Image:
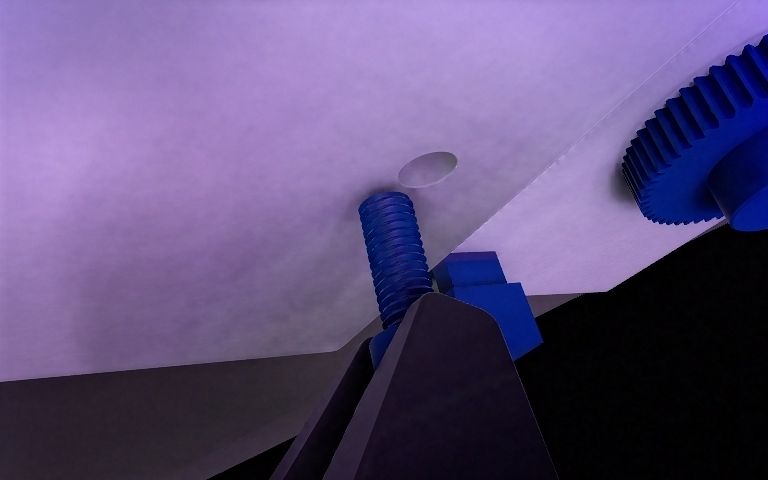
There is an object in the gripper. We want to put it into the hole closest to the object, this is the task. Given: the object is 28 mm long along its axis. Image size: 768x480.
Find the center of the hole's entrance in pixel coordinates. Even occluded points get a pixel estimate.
(427,170)
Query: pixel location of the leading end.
(385,205)
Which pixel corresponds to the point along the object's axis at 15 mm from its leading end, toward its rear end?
(408,297)
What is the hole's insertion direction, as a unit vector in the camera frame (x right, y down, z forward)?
[-0.27, -0.87, 0.42]
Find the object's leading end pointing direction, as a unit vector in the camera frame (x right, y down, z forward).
[-0.21, -0.88, 0.43]
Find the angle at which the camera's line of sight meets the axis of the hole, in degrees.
61.0°
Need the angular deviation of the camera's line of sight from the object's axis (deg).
61.7°
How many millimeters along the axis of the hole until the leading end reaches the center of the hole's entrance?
2.6 mm
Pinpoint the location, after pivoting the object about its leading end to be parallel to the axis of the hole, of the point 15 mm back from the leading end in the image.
(414,296)
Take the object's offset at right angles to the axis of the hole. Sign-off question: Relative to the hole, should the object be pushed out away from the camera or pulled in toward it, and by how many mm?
In toward the camera, 1.0 mm
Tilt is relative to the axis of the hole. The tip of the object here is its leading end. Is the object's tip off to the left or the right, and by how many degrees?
The right, 3.3°
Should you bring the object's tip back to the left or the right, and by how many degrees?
The left, 3.3°
